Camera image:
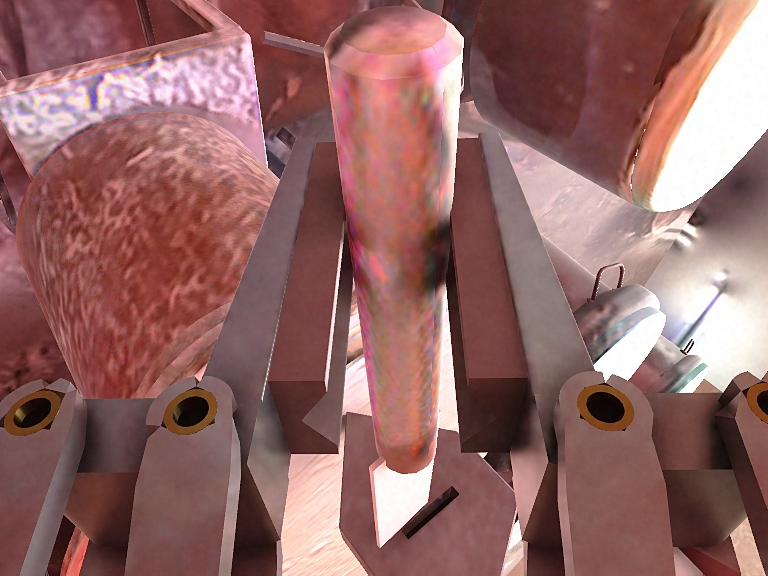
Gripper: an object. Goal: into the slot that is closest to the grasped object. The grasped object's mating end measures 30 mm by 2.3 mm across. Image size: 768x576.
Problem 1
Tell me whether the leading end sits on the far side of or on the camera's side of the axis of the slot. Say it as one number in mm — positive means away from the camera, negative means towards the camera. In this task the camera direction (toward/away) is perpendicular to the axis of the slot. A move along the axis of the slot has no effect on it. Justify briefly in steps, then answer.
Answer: Leading end at (403, 522), slot at (430, 511)
Gap along the axis ≈ 13.5 mm
Pushed straight in, it lands at (403, 531)
Its miss has a component of 22.2 px towards the camera
Scale that way ≈ 2.17 px/mm
Offset = 22.2 / 2.17 = 10.2 mm
Final answer: -10.2
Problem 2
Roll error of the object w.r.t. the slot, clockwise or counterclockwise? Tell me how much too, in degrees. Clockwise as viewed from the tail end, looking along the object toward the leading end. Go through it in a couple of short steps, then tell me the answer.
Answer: Across its leading end, its midline runs from (378, 546) to (426, 500)
Matched to the slot, that would run from (377, 544) to (427, 501)
So it's rolled about 3° counterclockwise
Final answer: 3° counterclockwise
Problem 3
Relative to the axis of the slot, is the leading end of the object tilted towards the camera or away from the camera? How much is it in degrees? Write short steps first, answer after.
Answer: If it were straight, the object would be seen about 17° from end-on
It's seen about 16° from end-on
Its tail end leans 17 - 16 = 1° towards the camera, so its leading end points away from the camera
Final answer: 1° away
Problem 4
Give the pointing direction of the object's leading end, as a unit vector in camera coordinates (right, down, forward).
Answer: [0.03, 0.63, 0.78]
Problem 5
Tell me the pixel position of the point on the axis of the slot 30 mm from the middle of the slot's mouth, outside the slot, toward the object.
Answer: (433, 489)
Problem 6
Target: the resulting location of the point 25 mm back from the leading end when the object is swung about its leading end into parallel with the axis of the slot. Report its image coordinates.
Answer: (402, 504)
